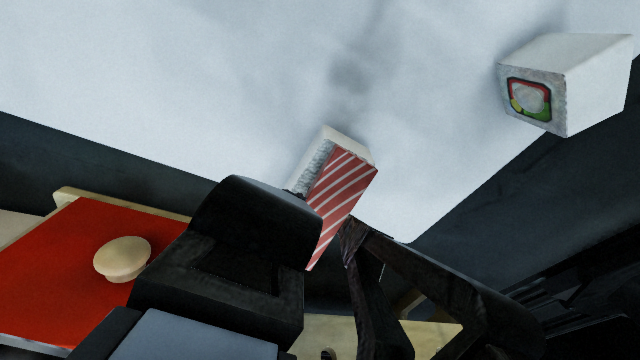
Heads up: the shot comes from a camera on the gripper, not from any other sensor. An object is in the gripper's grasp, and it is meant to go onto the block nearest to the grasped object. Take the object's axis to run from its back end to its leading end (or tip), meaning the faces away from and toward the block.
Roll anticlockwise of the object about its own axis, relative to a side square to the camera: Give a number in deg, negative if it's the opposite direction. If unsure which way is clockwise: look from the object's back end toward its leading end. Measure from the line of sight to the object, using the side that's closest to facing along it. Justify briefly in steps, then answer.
Across its leading end, its midline runs from [302, 198] to [339, 216]
Square to the camera, that would run from [300, 209] to [342, 205]
So it's rolled about 34° clockwise
So: -34
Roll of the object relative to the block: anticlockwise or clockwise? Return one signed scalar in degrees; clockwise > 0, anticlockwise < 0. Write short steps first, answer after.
Across its leading end, its midline runs from [302, 198] to [339, 216]
Matched to the block, that would run from [302, 198] to [339, 216]
So it's rolled about 0°
So: 0
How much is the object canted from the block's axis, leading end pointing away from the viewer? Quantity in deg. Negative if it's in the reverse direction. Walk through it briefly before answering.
If it were straight, the object would be seen about 44° from end-on
It's seen about 28° from end-on
Its back end leans 44 - 28 = 16° toward the viewer, so its leading end points away from the viewer
So: +16
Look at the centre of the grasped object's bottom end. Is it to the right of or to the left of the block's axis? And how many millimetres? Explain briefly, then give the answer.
Leading end at [321, 207], block at [320, 194]
Gap along the axis ≈ 12.5 mm
Pushed straight on, it lands at [320, 194]
Its miss has a component of 0.1 px to the left
Scale that way ≈ 1.52 px/mm
Offset = 0.1 / 1.52 = 0.1 mm
So: 0.1 mm left
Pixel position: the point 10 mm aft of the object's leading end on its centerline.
[322, 216]
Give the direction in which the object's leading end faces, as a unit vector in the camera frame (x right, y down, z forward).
[-0.04, -0.34, 0.94]
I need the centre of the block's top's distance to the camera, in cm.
12.9 cm
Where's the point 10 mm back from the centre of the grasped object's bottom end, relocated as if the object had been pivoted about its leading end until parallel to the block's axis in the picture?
[322, 220]
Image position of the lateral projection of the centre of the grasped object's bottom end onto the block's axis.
[321, 207]
